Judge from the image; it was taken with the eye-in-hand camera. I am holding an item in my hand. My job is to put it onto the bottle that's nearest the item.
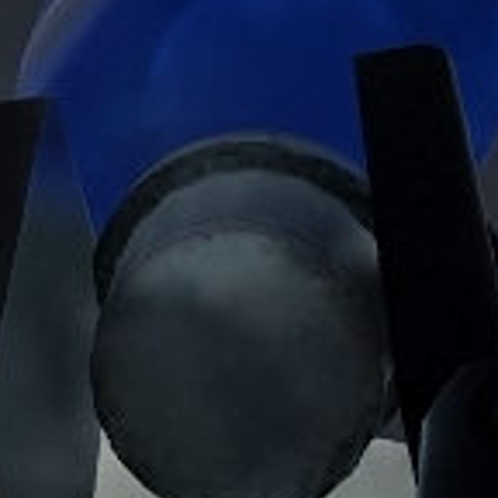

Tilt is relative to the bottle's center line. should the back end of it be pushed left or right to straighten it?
right
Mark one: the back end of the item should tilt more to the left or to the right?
right
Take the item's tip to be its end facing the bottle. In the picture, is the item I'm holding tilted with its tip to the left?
No
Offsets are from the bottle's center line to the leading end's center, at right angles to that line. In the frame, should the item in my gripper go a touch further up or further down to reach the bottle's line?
up
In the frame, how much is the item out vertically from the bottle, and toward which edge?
7.1 mm, toward the bottom edge
